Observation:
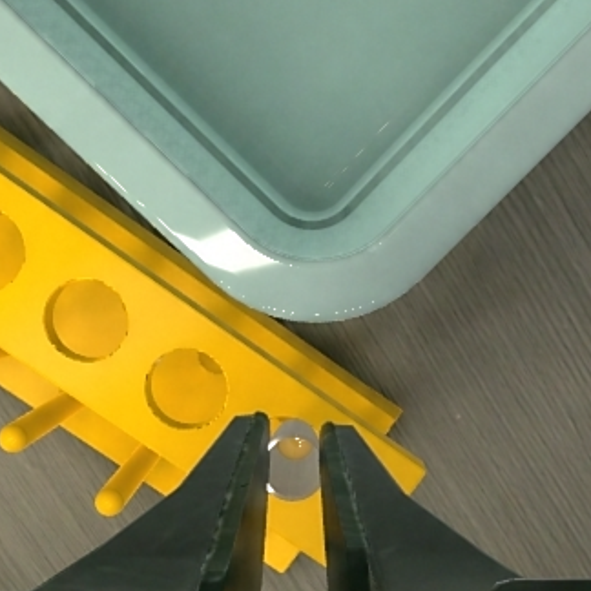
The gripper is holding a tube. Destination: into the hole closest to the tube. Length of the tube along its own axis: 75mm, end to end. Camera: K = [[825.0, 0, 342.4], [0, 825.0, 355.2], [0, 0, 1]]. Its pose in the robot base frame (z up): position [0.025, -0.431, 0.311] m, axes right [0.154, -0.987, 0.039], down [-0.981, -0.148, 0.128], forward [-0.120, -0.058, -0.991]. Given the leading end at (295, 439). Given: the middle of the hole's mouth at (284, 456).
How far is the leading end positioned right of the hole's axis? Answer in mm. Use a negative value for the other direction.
3.1
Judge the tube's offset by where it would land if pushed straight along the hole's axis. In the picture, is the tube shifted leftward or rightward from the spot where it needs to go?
It's shifted rightward.
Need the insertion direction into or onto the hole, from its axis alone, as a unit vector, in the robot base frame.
[0.00, 0.00, -1.00]
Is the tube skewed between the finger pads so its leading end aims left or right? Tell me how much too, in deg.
0°
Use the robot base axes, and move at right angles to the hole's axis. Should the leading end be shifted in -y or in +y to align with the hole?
+y
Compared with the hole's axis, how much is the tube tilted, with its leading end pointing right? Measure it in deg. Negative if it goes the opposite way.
-1
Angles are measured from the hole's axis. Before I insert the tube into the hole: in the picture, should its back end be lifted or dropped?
Dropped
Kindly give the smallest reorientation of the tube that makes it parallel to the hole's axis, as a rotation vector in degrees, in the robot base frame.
[1, -10, 0]
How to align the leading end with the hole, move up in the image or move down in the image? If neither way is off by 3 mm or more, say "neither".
Down
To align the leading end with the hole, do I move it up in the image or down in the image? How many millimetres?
Down, 5.3 mm
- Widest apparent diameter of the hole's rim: 80 px
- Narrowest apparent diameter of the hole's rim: 78 px
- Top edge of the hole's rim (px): (283, 417)
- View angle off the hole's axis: 14°
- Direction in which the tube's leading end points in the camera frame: [-0.05, 0.04, 1.00]
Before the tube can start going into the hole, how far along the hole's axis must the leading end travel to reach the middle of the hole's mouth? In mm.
Can't tell exactly when looking along the axis: probably 0 to 8 mm. A look from the side would settle it.
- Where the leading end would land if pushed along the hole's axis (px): (295, 437)
